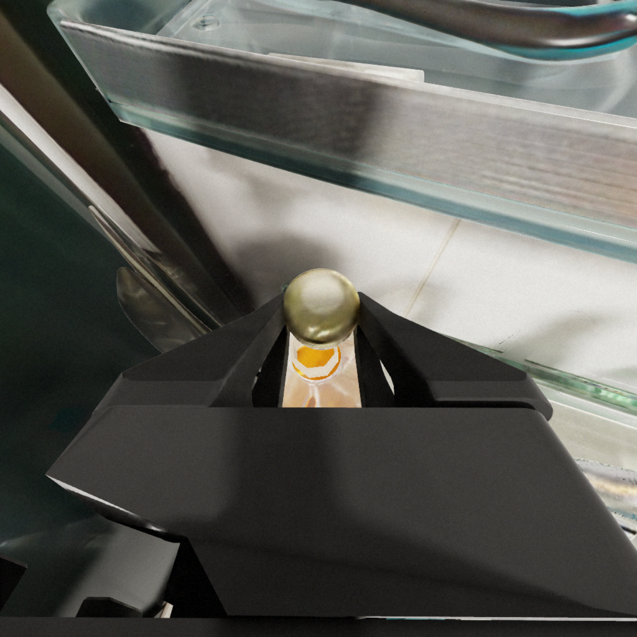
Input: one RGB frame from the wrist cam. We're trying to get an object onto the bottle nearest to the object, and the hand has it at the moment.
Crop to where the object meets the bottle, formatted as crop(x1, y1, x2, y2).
crop(260, 270, 400, 410)
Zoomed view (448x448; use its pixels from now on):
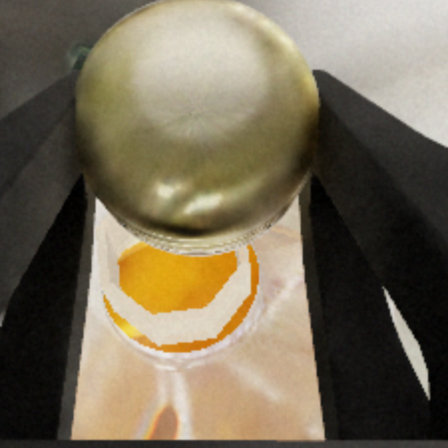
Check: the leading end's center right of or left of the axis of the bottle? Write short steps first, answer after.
Leading end at [197, 145], bottle at [172, 245]
Gap along the axis ≈ 19.4 mm
Pushed straight on, it lands at [204, 198]
Its miss has a component of 39.3 px right
Scale that way ≈ 6.76 px/mm
Offset = 39.3 / 6.76 = 5.8 mm
Final answer: right
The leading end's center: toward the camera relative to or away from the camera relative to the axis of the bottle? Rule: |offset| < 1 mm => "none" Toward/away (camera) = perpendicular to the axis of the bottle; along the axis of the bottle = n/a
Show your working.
Leading end at [197, 145], bottle at [172, 245]
Gap along the axis ≈ 19.4 mm
Pushed straight on, it lands at [204, 198]
Its miss has a component of 40.9 px away from the camera
Scale that way ≈ 6.39 px/mm
Offset = 40.9 / 6.39 = 6.4 mm
Final answer: away
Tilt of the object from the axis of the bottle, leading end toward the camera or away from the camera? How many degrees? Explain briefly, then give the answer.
Leading end at [197, 145]
10 mm back along its center line: [198, 130]
If it were straight, that would be at [193, 111]
The difference has a component of 19.0 px toward the camera
At about 7.54 px/mm, that's 19.0 / 7.54 = 2.5 mm
Its rear end leans asin(2.5 / 10) = 14° that way, so its leading end points away from the camera
Final answer: away, 14°
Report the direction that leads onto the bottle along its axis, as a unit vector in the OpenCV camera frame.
[0.06, 0.40, 0.92]
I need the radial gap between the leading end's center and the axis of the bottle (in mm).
8.6 mm
